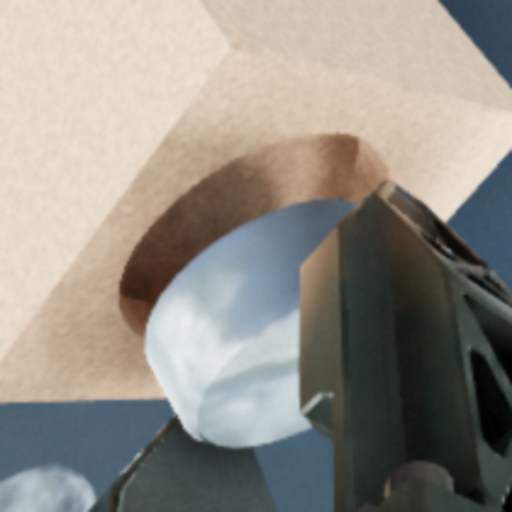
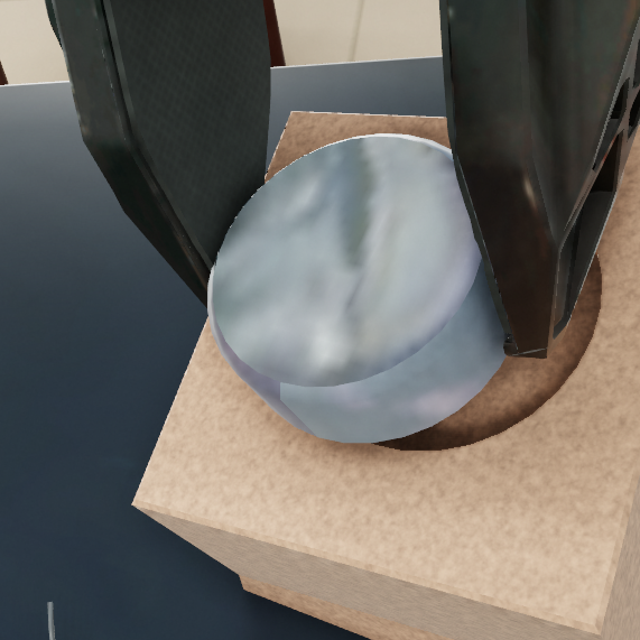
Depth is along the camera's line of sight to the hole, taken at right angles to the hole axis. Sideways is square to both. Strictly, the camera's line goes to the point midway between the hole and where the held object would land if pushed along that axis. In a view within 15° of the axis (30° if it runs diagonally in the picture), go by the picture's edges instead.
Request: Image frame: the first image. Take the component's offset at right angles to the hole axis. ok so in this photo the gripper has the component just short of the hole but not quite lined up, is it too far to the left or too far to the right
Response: too far to the left
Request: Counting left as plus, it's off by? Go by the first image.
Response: 2.4 mm
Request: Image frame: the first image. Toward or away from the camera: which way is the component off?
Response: Away from the camera
